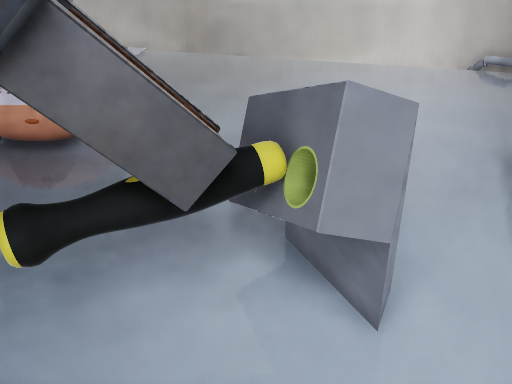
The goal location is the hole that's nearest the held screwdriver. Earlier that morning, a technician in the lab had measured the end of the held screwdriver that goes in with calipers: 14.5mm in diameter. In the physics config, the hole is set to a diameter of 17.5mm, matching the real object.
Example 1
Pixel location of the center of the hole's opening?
[299, 177]

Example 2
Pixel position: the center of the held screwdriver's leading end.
[282, 157]

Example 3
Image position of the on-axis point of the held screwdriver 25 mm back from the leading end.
[208, 179]

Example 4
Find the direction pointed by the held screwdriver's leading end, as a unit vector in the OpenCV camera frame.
[0.92, -0.29, 0.27]

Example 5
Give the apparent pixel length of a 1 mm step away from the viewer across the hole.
1.7

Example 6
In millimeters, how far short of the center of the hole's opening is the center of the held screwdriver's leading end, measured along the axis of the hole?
1.7 mm

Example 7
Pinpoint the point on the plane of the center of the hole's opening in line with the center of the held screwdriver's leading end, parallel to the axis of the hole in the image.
[287, 158]

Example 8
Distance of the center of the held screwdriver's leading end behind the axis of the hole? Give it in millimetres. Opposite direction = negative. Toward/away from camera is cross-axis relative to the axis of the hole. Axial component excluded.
10.2

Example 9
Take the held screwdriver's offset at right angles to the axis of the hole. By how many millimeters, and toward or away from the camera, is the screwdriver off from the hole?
10.2 mm away from the camera.

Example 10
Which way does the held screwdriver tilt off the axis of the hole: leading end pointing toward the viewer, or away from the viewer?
toward

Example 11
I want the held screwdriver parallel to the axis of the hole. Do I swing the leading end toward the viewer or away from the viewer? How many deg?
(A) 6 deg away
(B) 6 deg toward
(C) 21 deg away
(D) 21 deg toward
A
